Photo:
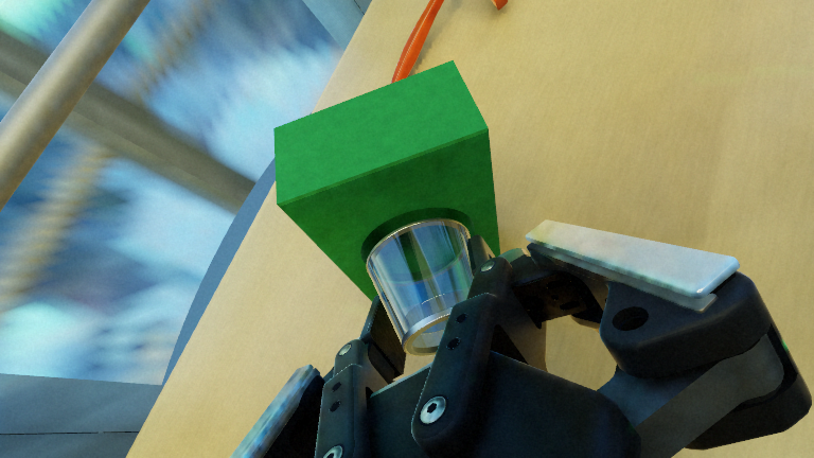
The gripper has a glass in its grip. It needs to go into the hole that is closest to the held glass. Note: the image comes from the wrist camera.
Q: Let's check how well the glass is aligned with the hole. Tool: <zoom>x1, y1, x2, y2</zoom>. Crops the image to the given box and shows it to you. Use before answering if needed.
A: <zoom>340, 160, 550, 370</zoom>
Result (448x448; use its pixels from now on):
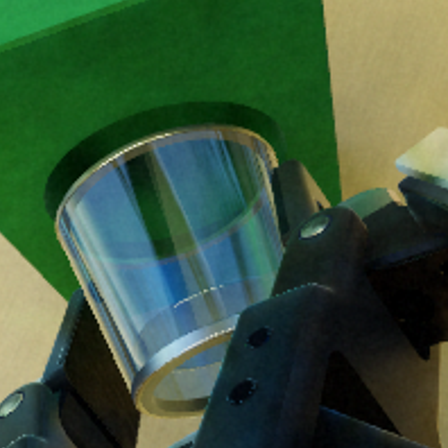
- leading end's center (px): (167, 200)
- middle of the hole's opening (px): (167, 180)
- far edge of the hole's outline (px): (182, 233)
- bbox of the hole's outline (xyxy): [44, 101, 285, 242]
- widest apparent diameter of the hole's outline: 250 px
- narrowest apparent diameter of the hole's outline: 128 px
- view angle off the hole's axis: 59 deg
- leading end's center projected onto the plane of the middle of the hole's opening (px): (162, 181)

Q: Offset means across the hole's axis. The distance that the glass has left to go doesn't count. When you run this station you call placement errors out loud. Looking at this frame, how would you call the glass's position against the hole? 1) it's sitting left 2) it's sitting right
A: 1

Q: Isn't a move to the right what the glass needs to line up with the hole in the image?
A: Yes

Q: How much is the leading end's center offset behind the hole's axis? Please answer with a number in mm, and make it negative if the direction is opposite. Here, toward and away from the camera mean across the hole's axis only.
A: 0.3

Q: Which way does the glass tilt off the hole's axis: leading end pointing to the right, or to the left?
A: left

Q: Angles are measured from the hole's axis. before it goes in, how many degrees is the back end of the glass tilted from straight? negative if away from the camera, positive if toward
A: +3°

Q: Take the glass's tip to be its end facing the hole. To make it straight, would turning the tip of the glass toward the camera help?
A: Yes
